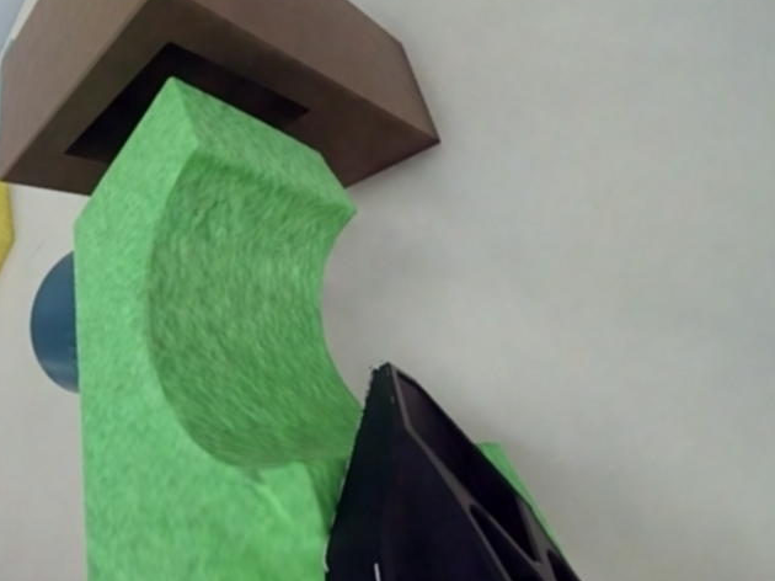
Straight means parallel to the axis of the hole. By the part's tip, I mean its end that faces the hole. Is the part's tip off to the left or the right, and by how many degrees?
The left, 6°
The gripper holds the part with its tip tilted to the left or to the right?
The tip is tilted to the left.
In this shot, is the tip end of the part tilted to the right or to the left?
It's tilted to the left.
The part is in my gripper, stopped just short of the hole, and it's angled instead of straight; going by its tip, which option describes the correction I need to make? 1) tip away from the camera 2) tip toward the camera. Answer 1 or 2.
2
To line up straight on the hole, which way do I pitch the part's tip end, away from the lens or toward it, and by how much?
Toward the lens, 20°
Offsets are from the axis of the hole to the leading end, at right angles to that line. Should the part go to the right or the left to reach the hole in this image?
The left
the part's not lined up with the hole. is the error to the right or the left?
to the right
